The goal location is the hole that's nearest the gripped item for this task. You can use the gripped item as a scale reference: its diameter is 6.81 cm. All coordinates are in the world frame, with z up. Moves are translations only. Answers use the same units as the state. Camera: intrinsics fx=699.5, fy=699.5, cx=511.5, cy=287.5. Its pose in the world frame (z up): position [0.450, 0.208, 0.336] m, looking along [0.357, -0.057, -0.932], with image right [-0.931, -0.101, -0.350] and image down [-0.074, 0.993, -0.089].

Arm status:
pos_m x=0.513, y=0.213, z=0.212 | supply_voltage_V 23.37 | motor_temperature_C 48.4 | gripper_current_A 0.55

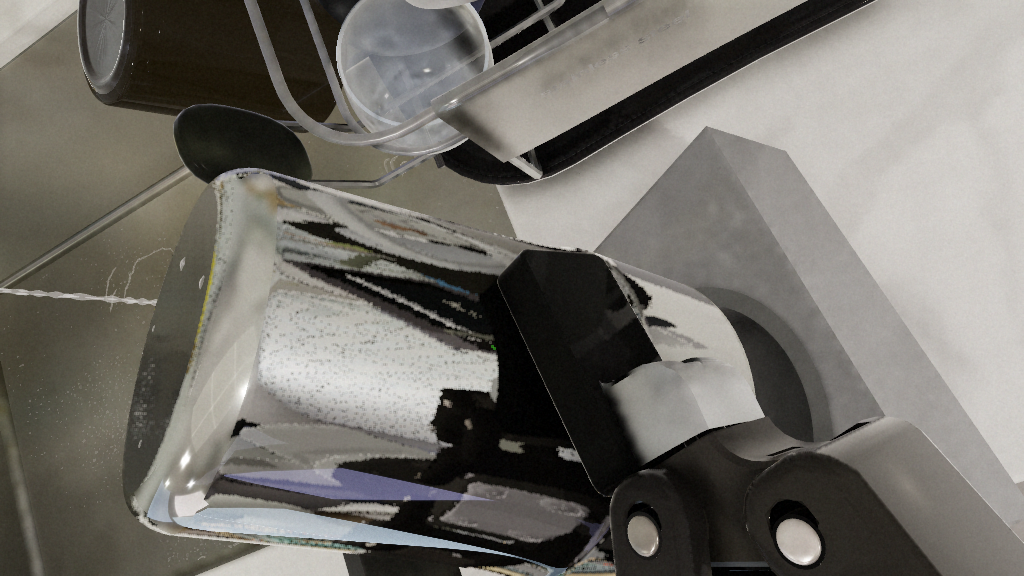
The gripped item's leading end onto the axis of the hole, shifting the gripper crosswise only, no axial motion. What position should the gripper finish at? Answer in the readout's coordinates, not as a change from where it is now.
x=0.529, y=0.219, z=0.200
